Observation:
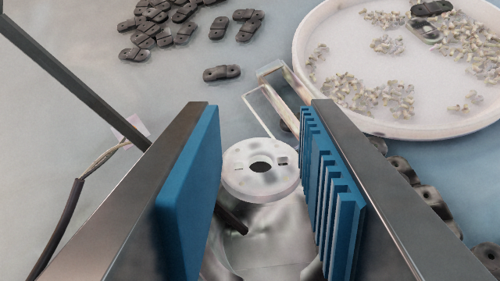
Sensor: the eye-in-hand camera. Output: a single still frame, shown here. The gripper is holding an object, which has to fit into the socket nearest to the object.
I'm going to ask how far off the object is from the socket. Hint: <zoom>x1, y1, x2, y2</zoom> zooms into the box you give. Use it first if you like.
<zoom>120, 1, 400, 281</zoom>
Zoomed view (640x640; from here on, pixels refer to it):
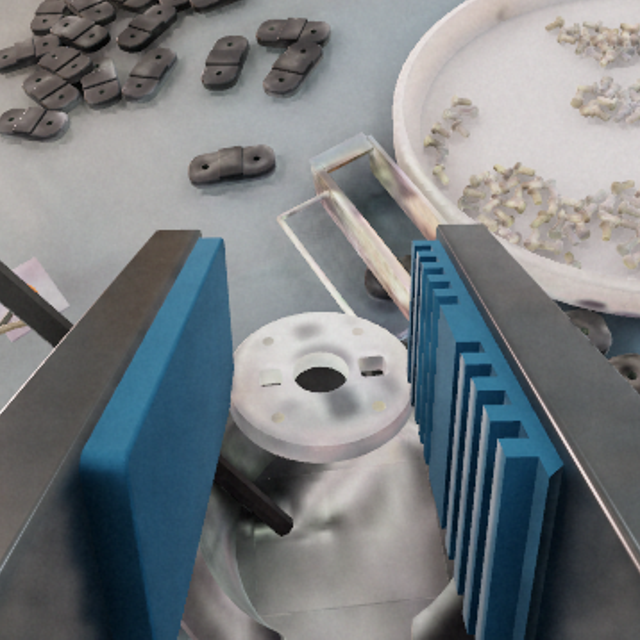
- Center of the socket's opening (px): (330, 488)
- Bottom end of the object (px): (320, 386)
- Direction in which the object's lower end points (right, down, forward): [0.04, 0.75, 0.66]
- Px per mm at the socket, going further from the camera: 7.2
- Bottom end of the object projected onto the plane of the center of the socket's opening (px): (325, 405)
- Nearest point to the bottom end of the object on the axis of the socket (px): (324, 472)

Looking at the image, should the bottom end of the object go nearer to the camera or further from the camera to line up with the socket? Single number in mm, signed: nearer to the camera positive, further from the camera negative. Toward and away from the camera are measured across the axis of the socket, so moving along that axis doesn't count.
12.0

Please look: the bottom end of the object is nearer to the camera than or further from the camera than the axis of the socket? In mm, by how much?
12.0 mm further

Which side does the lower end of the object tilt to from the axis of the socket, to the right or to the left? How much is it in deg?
9.3° left

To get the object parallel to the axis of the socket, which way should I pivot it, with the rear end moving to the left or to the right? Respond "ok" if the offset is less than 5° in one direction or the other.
Left

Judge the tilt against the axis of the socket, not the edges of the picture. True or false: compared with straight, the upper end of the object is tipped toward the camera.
False
